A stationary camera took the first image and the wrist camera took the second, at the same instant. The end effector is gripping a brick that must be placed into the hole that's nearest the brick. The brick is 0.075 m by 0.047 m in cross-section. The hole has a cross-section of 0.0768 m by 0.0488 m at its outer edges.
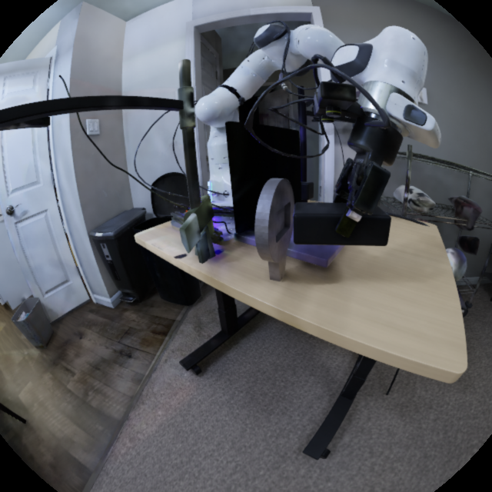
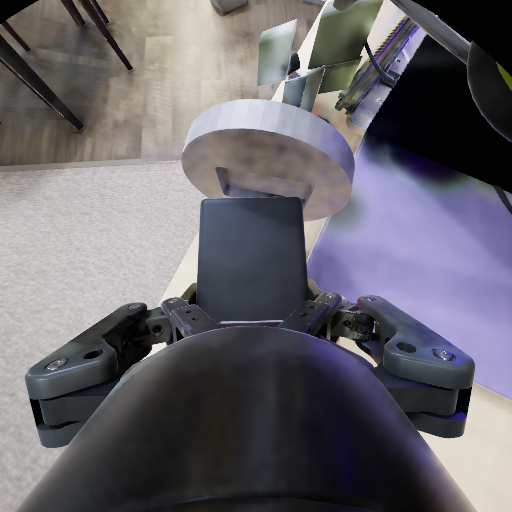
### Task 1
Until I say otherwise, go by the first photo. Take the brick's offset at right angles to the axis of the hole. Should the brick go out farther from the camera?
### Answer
Yes

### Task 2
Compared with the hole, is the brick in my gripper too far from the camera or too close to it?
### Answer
It's too close to the camera.

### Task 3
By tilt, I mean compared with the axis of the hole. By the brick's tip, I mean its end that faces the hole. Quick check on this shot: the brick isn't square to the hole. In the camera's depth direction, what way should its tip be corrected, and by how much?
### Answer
Away from the camera, 11°

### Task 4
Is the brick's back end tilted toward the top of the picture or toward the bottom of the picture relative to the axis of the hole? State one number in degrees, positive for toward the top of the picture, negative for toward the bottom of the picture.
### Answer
6
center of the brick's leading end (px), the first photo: (294, 221)
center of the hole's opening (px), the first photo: (283, 220)
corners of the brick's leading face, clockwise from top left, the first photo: (294, 202), (295, 227), (293, 244), (292, 215)
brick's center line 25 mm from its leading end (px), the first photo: (310, 221)
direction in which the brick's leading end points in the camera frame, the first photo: [-0.96, -0.02, 0.26]
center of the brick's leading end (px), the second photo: (251, 208)
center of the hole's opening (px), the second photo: (263, 190)
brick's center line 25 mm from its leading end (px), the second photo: (252, 238)
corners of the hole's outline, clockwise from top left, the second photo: (214, 165), (316, 184), (303, 210), (223, 195)
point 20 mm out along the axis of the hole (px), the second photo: (258, 212)
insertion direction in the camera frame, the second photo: [0.21, -0.96, 0.19]
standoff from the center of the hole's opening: 18.8 mm
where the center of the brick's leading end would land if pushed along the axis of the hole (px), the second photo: (256, 188)
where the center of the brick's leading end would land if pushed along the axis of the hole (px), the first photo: (282, 220)
